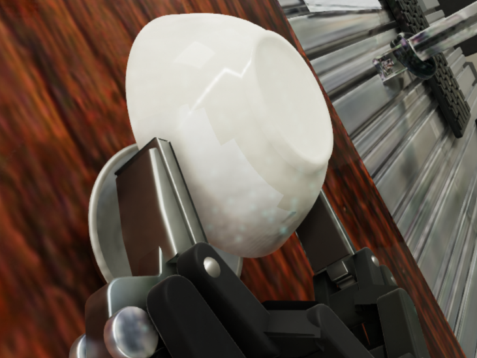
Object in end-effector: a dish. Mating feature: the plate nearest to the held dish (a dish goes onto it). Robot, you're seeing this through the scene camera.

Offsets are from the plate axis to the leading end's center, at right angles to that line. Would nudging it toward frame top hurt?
Yes
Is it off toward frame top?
Yes
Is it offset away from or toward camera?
Away
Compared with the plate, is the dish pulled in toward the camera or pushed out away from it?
Pushed out
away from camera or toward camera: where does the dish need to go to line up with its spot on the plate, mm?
toward camera, 19.8 mm
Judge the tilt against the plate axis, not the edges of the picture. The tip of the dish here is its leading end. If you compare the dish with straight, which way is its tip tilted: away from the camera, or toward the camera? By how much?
Toward the camera, 5 degrees
